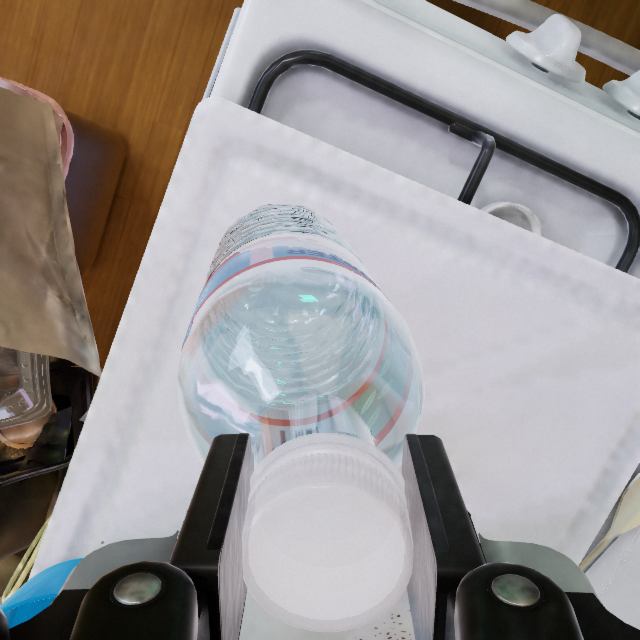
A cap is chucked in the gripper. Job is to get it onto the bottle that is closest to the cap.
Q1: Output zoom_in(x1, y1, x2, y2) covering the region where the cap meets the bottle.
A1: zoom_in(170, 350, 460, 640)
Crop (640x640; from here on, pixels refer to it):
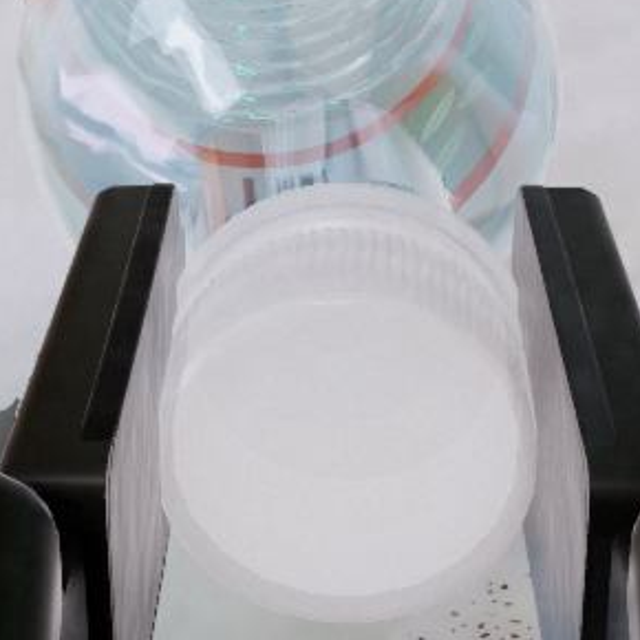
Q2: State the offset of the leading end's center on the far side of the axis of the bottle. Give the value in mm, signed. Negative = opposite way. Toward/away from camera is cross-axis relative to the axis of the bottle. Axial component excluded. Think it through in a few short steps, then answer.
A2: Leading end at (346, 348), bottle at (332, 307)
Gap along the axis ≈ 8.6 mm
Pushed straight on, it lands at (335, 291)
Its miss has a component of 15.5 px closer to the camera
Scale that way ≈ 10.53 px/mm
Offset = 15.5 / 10.53 = 1.5 mm
=> -1.5
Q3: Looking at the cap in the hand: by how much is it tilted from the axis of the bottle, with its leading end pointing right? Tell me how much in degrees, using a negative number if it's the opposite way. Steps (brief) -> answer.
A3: Leading end at (346, 348)
10 mm back along its center line: (345, 425)
If it were straight, that would be at (362, 426)
The difference has a component of 16.3 px left
At about 14.05 px/mm, that's 16.3 / 14.05 = 1.2 mm
Its tail end leans asin(1.2 / 10) = 7° that way, so its leading end points right
=> +7
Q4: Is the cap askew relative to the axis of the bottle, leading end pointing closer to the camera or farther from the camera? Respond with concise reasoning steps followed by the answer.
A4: If it were straight, the cap would be seen about 33° from end-on
It's seen about 32° from end-on
Its tail end leans 33 - 32 = 1° closer to the camera, so its leading end points farther from the camera
=> farther
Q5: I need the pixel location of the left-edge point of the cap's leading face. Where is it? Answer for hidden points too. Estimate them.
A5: (168, 374)
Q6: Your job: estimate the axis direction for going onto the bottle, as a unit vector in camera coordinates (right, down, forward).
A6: [-0.10, -0.28, 0.96]
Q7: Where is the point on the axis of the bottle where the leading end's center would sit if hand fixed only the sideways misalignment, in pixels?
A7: (343, 365)
